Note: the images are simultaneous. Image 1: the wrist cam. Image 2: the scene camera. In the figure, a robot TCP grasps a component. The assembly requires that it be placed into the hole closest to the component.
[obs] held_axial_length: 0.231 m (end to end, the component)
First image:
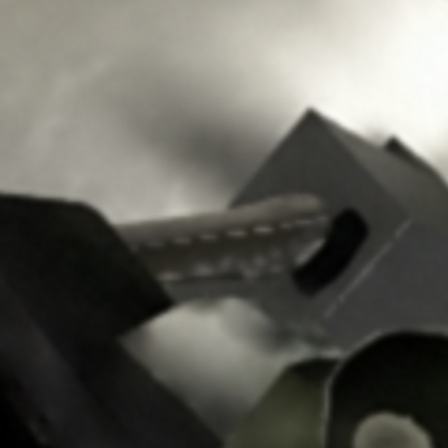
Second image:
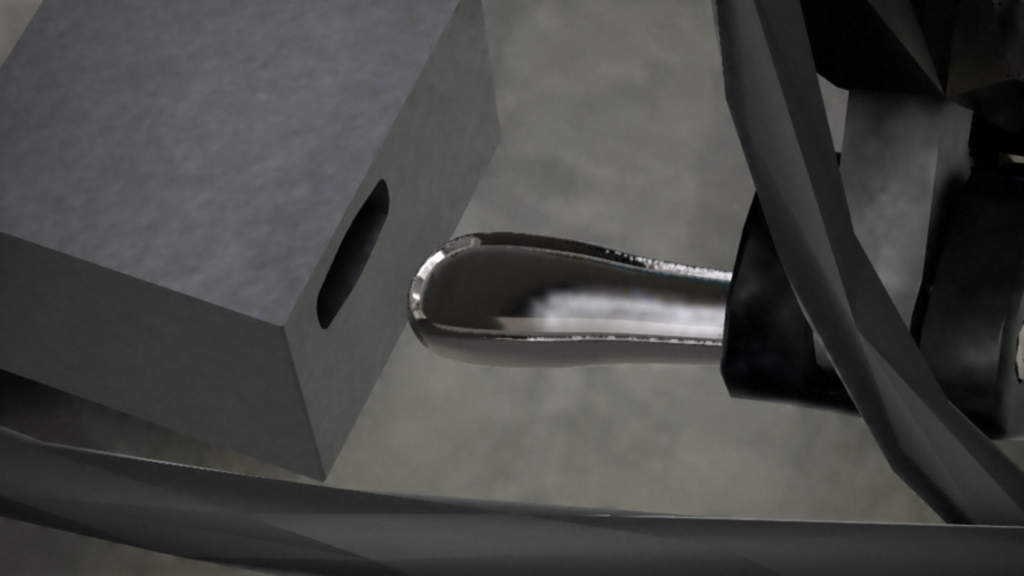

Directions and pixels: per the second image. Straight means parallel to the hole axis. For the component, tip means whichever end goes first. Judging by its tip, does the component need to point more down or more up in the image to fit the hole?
up
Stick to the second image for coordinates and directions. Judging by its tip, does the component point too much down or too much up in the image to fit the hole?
down
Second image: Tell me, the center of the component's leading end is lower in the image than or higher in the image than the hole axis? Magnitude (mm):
Lower, 2.2 mm
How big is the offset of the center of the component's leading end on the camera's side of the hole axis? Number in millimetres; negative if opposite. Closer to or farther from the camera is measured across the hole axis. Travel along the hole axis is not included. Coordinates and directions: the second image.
1.9
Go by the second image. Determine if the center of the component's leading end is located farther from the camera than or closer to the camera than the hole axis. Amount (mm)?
Closer, 1.9 mm
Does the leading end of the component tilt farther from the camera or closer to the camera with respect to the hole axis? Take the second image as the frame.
Farther
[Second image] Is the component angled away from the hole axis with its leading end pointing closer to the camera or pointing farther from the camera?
Farther
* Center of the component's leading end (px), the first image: (308, 234)
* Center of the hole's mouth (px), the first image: (329, 253)
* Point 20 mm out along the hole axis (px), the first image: (278, 234)
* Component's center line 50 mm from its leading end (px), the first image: (211, 246)
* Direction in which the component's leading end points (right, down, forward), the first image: [0.31, -0.03, 0.95]
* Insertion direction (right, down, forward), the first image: [0.56, 0.24, 0.79]
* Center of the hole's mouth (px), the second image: (353, 254)
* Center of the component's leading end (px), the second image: (420, 291)
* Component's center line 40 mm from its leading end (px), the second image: (651, 312)
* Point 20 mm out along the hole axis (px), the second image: (477, 294)
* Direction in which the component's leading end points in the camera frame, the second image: [-0.81, -0.07, 0.58]
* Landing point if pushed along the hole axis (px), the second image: (344, 266)
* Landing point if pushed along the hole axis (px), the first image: (338, 246)
